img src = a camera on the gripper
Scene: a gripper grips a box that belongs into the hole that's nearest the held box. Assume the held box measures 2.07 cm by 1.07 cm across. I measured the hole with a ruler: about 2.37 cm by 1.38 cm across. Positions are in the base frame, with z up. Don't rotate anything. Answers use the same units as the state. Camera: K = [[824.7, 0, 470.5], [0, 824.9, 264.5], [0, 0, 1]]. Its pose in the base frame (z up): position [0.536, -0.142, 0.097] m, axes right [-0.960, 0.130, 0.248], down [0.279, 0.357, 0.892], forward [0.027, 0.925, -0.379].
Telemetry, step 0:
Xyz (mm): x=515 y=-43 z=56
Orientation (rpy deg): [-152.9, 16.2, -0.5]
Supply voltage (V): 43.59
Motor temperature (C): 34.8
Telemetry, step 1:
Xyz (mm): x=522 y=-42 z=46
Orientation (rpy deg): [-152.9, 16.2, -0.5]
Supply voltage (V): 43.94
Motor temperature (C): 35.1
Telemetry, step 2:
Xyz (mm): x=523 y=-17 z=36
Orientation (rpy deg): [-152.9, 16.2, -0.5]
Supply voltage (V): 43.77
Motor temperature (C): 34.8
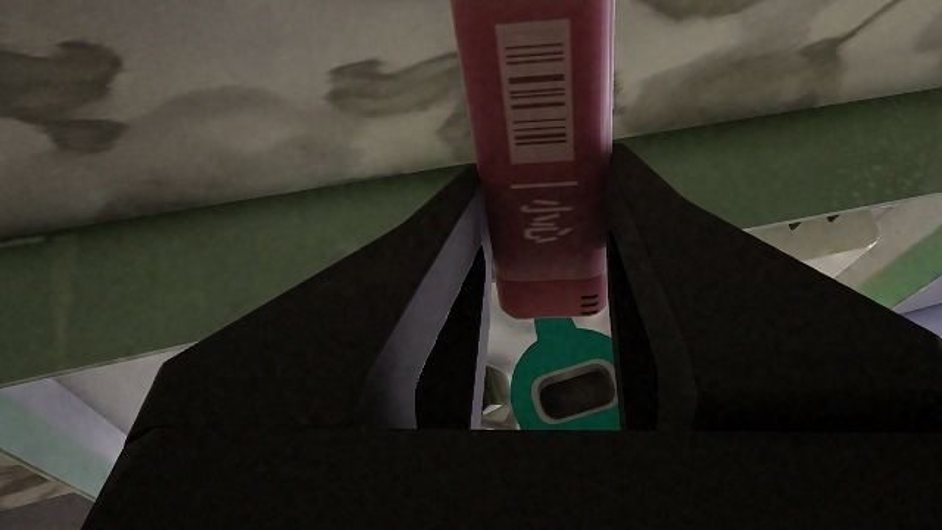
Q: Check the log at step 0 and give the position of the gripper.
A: x=515 y=-43 z=56
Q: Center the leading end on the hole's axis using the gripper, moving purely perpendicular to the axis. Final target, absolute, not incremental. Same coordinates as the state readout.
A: x=518 y=-17 z=31
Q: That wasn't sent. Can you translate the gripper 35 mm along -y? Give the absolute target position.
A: x=523 y=-52 z=36
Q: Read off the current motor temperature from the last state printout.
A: 34.8 C
